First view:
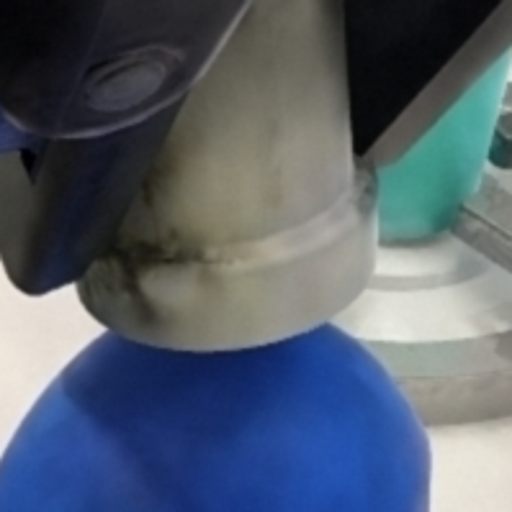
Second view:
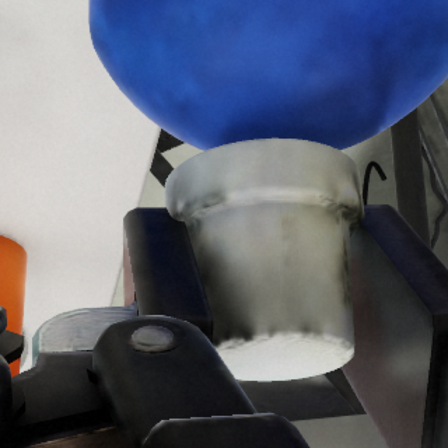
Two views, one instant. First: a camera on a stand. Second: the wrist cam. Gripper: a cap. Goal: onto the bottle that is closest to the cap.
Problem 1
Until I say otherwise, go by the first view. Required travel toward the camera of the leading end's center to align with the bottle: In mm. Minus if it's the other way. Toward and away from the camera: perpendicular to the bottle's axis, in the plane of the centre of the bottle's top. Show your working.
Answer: The first view: leading end at (224, 267), bottle at (198, 358)
The second view: leading end at (260, 181), bottle at (301, 135)
Let g be the gap along the axis, d the offset away from the first view's camera, and s the offset to the right in the first view
s ≈ 2.1 mm
In the first view it looks 7.4 mm out along the axis: 0.81 g + 0.59 d - 0.01 s = 7.4
In the second view it looks -5.7 mm across the axis (right is positive): -0.66 d - 0.75 s = -5.7
Solving: g = 4.6 mm, d = 6.2 mm
=> 6.2
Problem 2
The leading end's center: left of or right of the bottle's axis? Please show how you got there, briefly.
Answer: Leading end at (224, 267), bottle at (198, 358)
Gap along the axis ≈ 4.7 mm
Pushed straight on, it lands at (223, 316)
Its miss has a component of 24.9 px right
Scale that way ≈ 11.66 px/mm
Offset = 24.9 / 11.66 = 2.1 mm
=> Right
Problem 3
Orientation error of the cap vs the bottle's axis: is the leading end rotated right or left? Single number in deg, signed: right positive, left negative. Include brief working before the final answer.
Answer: Leading end at (224, 267)
10 mm back along its center line: (216, 152)
If it were straight, that would be at (227, 154)
The difference has a component of 11.2 px left
At about 12.71 px/mm, that's 11.2 / 12.71 = 0.9 mm
Its tail end leans asin(0.9 / 10) = 5° that way, so its leading end points right
=> 5
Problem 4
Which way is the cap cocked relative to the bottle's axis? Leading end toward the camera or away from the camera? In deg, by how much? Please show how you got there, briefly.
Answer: Leading end at (224, 267)
10 mm back along its center line: (216, 152)
If it were straight, that would be at (227, 154)
The difference has a component of 2.7 px away from the camera
At about 6.52 px/mm, that's 2.7 / 6.52 = 0.4 mm
Its tail end leans asin(0.4 / 10) = 2° that way, so its leading end points toward the camera
=> Toward, 2°
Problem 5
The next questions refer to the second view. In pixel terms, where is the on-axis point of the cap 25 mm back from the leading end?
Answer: (275, 361)
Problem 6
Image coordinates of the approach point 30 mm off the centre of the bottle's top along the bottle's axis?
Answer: (313, 346)
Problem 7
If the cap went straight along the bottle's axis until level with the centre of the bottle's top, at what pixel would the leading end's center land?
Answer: (259, 151)
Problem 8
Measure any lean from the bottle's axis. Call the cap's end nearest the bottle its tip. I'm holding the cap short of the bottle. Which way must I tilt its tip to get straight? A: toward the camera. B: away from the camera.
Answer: B
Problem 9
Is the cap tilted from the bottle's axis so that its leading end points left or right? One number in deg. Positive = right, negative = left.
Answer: -2
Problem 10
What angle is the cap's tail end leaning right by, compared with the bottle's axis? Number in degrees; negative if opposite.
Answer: 2
